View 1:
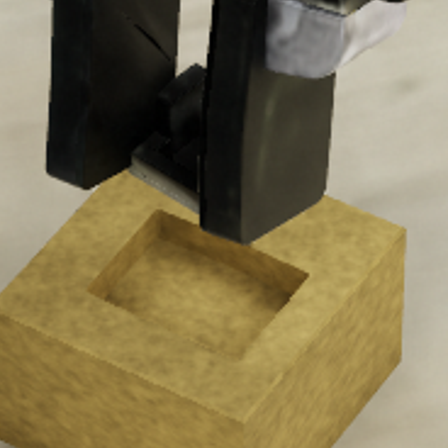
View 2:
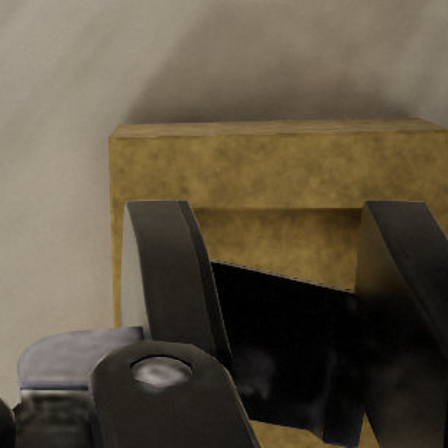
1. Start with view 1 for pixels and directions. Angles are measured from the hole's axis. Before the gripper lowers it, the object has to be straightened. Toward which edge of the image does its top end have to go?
Right
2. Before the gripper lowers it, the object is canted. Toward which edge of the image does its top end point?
Left
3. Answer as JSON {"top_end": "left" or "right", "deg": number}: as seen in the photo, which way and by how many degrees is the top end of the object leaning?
{"top_end": "left", "deg": 6.7}
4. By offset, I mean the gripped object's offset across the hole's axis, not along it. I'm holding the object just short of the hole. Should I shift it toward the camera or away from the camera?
I should shift it toward the camera.
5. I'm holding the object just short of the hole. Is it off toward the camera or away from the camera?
It's off away from the camera.
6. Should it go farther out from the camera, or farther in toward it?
Farther in toward the camera, 0.7 mm.
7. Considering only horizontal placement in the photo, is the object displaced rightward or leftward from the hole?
It's displaced rightward.
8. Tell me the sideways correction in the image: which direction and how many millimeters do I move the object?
Left, 4.0 mm
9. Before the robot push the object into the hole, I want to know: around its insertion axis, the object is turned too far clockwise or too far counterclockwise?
Too far clockwise
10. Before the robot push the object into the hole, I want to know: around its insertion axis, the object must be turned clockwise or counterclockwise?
Counterclockwise
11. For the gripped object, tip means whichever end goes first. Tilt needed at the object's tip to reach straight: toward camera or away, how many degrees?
Away, 3.2°
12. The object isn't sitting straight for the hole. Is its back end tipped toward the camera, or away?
Away
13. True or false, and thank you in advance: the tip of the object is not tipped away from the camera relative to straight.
True
